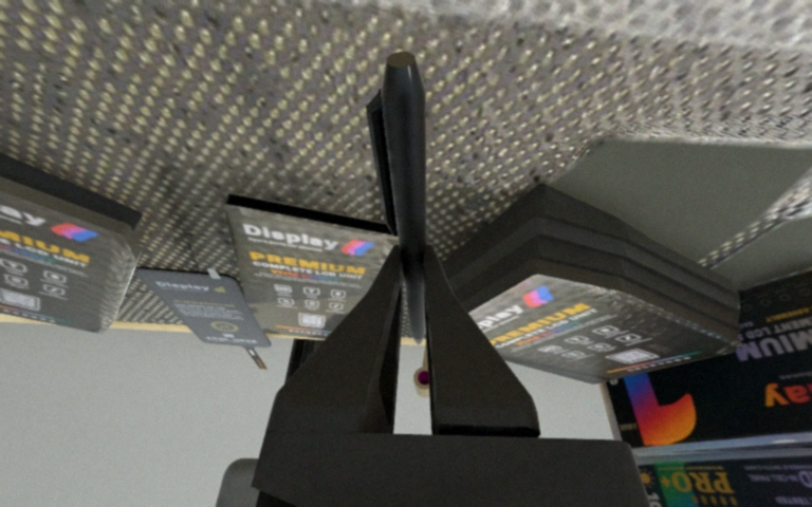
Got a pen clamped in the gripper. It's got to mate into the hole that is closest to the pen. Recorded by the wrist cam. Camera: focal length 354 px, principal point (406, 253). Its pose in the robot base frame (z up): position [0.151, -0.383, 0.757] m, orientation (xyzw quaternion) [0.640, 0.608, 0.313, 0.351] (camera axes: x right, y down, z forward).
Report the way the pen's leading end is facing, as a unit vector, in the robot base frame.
[1.00, -0.02, -0.02]
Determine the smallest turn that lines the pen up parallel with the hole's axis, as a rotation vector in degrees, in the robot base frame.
[0, -1, 1]
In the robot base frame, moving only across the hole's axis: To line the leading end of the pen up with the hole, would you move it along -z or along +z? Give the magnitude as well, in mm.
2 mm -z
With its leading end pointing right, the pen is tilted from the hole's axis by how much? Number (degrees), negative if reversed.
-1
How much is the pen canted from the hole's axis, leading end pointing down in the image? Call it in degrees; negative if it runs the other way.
-1
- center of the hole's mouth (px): (424, 377)
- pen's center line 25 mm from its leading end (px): (417, 329)
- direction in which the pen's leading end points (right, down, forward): [0.05, 0.54, 0.84]
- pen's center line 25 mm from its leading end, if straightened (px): (417, 328)
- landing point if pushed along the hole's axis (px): (422, 380)
